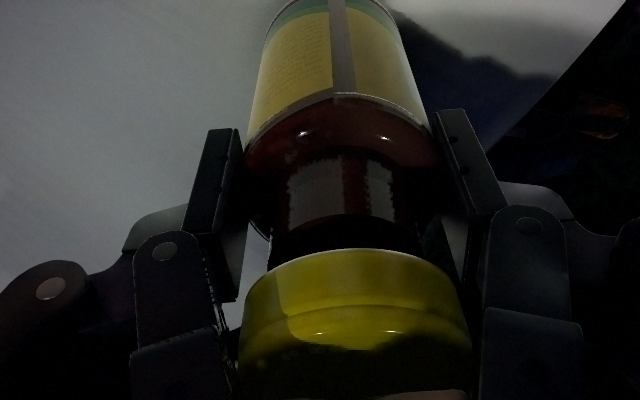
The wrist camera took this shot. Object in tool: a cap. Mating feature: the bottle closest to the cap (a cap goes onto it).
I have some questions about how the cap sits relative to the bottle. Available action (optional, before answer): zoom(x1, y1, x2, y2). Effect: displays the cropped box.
zoom(220, 90, 530, 400)
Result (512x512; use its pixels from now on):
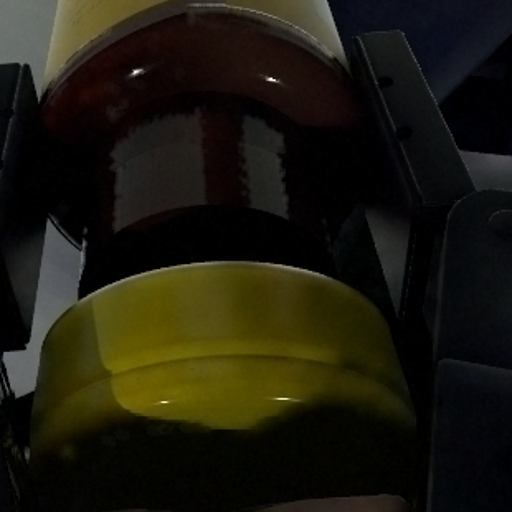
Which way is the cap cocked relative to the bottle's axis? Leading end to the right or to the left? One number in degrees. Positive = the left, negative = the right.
0
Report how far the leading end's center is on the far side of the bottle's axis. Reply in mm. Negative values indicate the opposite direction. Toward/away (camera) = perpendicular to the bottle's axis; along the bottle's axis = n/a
-0.7
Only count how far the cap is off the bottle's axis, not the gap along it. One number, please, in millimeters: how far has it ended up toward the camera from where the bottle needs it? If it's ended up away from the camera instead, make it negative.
+0.7 mm
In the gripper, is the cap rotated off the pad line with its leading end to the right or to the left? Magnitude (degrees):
0°
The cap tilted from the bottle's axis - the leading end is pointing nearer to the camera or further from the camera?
nearer
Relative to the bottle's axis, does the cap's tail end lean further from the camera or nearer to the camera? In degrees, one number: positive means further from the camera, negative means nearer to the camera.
7
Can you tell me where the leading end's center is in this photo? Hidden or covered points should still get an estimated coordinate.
(214, 363)
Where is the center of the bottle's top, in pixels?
(208, 300)
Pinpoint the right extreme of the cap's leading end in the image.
(389, 352)
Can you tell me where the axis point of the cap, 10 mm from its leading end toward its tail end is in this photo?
(221, 448)
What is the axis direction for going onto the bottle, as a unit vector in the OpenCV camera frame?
[-0.01, -0.66, 0.75]
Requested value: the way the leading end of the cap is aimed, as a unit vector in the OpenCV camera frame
[-0.03, -0.75, 0.67]
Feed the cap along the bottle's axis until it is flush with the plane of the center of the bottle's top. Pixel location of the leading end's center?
(210, 296)
